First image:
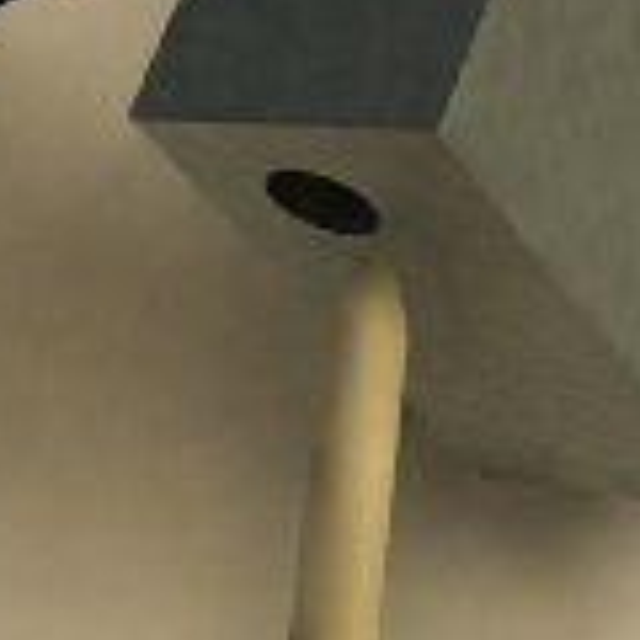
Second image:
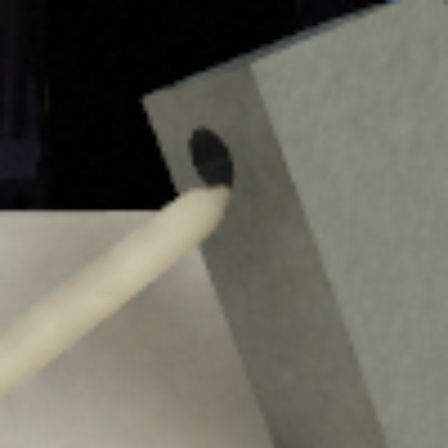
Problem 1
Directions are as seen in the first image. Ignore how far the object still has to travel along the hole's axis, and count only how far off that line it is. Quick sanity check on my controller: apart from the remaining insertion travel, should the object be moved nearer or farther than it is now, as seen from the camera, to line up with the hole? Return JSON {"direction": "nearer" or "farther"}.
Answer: {"direction": "nearer"}
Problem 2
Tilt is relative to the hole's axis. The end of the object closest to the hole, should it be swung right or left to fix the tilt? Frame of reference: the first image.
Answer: It should be swung right.
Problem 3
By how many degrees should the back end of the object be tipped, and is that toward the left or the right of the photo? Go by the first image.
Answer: 14°, toward the left.
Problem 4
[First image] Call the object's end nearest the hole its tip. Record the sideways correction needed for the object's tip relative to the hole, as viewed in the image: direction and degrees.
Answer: Right, 14°
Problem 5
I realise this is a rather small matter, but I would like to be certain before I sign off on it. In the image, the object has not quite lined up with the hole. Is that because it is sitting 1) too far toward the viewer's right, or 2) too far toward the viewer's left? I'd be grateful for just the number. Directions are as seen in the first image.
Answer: 1
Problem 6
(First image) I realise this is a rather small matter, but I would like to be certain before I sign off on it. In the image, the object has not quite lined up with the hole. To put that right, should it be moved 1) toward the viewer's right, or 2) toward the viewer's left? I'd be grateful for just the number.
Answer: 2
